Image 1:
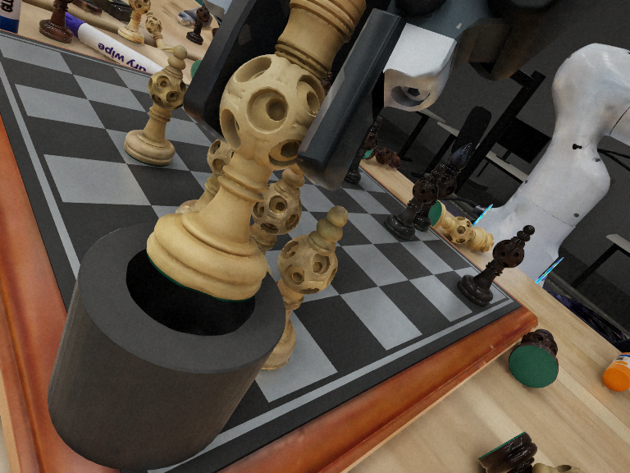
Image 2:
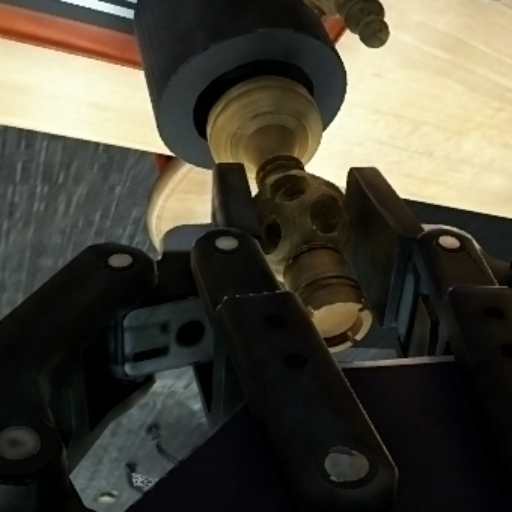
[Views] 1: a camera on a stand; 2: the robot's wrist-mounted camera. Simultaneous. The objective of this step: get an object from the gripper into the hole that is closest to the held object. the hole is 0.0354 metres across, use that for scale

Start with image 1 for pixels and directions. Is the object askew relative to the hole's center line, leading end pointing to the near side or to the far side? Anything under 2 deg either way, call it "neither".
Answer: Near side
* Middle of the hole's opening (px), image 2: (254, 107)
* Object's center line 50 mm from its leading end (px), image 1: (287, 93)
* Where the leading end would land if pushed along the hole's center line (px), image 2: (256, 107)
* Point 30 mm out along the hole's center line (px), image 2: (284, 189)
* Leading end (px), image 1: (203, 269)
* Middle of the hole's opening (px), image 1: (195, 284)
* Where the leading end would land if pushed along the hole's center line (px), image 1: (196, 285)
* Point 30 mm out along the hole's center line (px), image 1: (235, 195)
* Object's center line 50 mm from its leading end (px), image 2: (306, 245)
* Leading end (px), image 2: (261, 122)

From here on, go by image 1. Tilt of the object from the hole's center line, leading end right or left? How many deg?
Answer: Left, 1 deg

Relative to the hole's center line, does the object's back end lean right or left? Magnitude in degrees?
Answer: Right, 1 deg
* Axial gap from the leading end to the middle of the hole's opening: 6.1 mm

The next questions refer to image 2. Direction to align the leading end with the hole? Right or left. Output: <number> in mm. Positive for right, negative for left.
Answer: -0.4
